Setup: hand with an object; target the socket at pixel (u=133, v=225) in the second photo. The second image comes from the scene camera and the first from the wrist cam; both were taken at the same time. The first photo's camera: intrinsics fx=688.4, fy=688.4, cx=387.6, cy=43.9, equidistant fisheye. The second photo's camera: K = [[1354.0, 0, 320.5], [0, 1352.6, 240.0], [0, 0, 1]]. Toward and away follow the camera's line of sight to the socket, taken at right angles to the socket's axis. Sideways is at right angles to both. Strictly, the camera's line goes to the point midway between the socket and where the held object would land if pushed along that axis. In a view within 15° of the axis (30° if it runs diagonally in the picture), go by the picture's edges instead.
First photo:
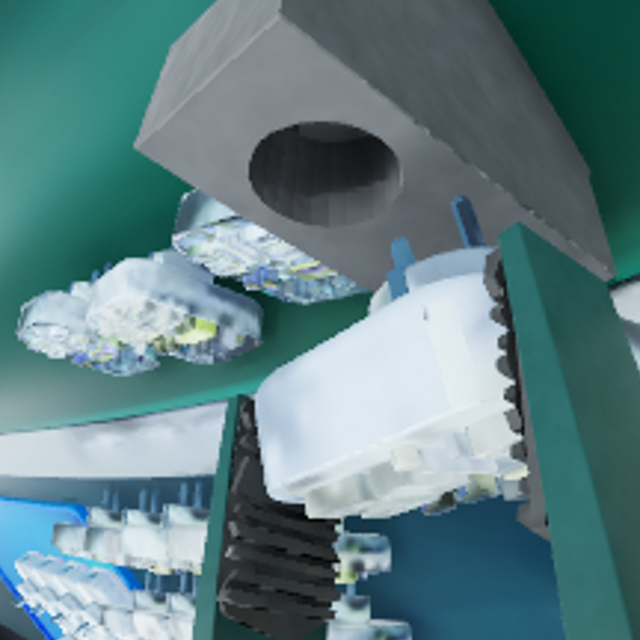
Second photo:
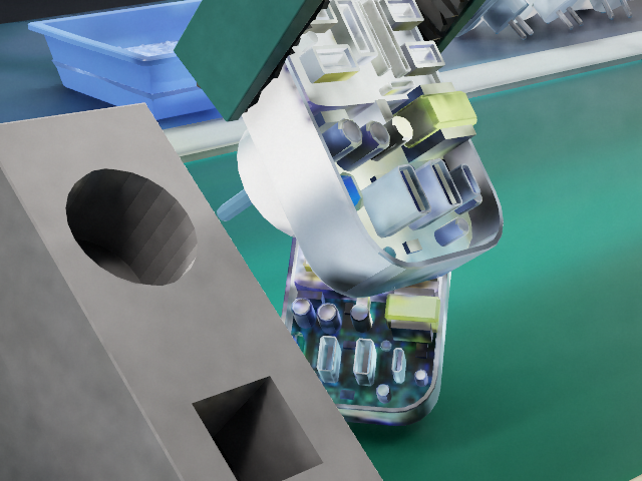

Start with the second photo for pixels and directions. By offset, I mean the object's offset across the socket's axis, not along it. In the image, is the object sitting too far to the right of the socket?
Yes

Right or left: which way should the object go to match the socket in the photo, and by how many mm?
Left, 22.7 mm

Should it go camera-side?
Yes.

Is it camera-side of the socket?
No.

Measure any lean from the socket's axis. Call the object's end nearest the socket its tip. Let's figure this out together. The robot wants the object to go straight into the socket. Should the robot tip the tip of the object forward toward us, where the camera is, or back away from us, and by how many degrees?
Forward toward us, 2 degrees.

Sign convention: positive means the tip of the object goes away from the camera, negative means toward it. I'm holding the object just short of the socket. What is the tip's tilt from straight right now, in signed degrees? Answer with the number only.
2

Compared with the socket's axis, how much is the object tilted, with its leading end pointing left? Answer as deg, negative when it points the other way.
12

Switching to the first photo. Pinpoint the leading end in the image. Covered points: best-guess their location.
[428, 219]

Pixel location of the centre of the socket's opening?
[325, 178]

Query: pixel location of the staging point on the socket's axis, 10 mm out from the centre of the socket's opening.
[323, 208]

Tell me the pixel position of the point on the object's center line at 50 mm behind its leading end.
[490, 419]

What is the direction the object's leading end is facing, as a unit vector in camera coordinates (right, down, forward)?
[-0.21, -0.65, 0.73]

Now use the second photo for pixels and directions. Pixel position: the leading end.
[244, 211]

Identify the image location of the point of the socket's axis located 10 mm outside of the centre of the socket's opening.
[147, 204]

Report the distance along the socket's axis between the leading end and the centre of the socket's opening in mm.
18.5 mm

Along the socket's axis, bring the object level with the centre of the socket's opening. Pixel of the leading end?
[215, 249]

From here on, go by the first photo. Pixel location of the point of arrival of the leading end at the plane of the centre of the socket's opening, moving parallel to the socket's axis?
[423, 163]
